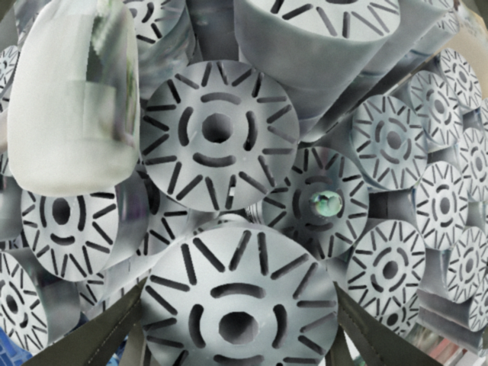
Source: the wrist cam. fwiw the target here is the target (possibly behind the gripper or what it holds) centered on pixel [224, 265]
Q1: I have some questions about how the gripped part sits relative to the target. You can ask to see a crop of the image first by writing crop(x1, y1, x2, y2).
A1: crop(120, 156, 330, 366)
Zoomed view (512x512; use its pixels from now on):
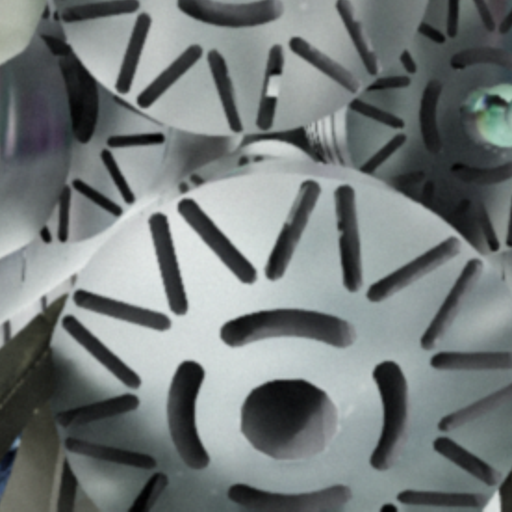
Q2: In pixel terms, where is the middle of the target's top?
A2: (255, 267)
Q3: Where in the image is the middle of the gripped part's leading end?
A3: (292, 332)
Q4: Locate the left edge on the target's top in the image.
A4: (143, 263)
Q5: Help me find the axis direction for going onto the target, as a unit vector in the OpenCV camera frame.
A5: [-0.01, 0.09, 1.00]
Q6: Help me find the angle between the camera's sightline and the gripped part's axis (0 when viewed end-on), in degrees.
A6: 19.7°
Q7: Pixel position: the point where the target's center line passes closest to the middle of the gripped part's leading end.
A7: (236, 342)
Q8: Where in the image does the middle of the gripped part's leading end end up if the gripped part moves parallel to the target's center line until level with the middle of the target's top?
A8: (293, 259)
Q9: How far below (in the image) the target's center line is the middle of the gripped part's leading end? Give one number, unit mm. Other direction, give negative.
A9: -2.7
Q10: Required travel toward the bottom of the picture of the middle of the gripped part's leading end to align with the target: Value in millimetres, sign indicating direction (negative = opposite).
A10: 2.7
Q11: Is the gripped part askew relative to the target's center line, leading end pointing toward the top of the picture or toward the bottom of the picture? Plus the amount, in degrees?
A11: Down, 1.2°
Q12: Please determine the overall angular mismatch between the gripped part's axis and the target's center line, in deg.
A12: 1.4°
